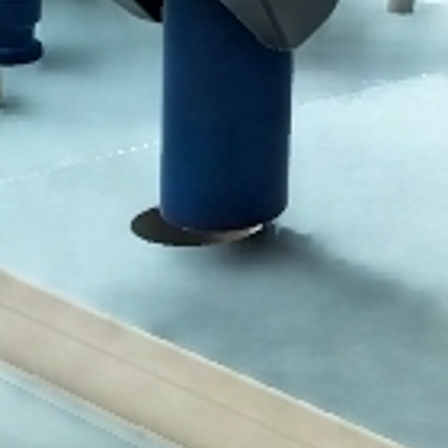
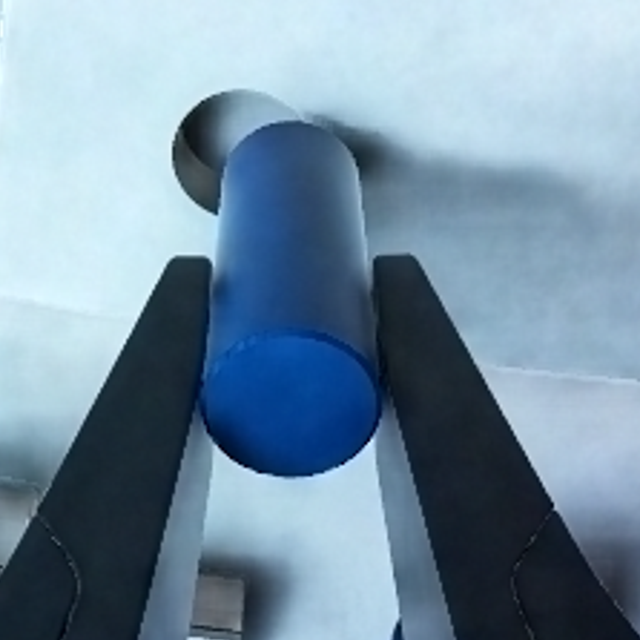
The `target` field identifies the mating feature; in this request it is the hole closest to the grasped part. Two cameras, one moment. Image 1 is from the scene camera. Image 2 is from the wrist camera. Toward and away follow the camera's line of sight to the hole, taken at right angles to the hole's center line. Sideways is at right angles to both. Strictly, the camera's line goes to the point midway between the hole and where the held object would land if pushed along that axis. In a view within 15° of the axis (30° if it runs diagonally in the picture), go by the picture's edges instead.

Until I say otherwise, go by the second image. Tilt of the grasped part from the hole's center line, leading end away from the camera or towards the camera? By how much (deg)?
Towards, 2°
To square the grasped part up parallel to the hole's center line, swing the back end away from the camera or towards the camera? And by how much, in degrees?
Towards, 2°
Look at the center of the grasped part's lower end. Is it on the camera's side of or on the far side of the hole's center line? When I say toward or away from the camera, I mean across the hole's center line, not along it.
Far side
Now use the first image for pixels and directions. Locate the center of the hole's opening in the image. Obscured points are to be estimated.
[199, 220]
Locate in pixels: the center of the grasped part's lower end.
[225, 209]
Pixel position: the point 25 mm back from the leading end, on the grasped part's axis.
[230, 41]
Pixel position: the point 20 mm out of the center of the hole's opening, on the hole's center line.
[207, 89]
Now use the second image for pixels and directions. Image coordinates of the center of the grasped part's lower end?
[290, 181]
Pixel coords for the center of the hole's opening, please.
[242, 156]
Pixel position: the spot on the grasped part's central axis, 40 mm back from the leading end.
[292, 354]
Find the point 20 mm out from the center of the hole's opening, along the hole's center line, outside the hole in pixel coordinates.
[238, 222]
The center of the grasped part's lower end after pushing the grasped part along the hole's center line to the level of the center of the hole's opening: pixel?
[290, 170]
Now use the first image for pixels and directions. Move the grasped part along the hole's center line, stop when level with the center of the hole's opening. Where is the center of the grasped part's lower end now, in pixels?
[223, 234]
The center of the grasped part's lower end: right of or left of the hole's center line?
Right
